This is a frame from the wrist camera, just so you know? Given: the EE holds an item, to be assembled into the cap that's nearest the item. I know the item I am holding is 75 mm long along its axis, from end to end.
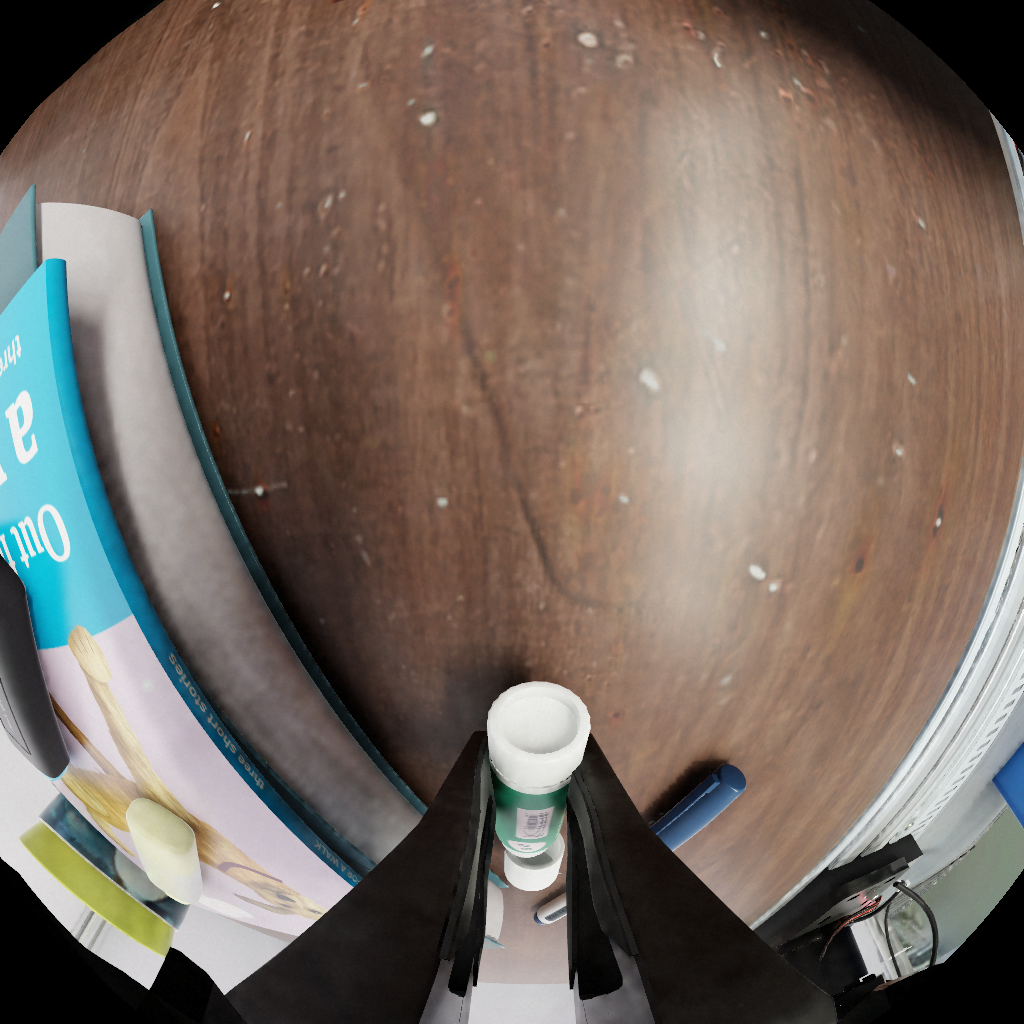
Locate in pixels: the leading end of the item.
(526, 837)
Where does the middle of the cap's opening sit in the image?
(534, 844)
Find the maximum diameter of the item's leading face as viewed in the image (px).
47 px
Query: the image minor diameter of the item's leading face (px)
40 px
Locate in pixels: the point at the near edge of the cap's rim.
(532, 866)
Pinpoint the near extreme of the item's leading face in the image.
(523, 858)
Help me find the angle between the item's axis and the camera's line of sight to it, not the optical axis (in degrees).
17°
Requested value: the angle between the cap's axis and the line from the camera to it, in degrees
28°
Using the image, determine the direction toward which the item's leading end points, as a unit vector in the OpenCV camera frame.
[-0.01, 0.87, 0.49]
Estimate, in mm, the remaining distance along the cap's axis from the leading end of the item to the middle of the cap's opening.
4.4 mm
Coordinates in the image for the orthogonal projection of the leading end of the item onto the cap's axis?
(535, 838)
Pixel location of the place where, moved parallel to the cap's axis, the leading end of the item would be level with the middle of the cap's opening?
(525, 843)
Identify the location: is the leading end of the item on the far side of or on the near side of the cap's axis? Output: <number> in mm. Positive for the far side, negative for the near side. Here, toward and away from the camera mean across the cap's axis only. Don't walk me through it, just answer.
+0.2
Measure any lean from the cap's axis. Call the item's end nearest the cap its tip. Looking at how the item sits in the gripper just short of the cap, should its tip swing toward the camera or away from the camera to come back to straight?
Its tip should swing 12° toward the camera.
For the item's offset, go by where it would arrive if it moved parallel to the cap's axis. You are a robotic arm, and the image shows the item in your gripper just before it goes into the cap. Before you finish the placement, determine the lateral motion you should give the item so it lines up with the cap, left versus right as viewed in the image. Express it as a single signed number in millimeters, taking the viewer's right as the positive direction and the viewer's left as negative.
+3.0 mm
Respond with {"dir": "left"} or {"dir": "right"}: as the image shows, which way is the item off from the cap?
{"dir": "left"}
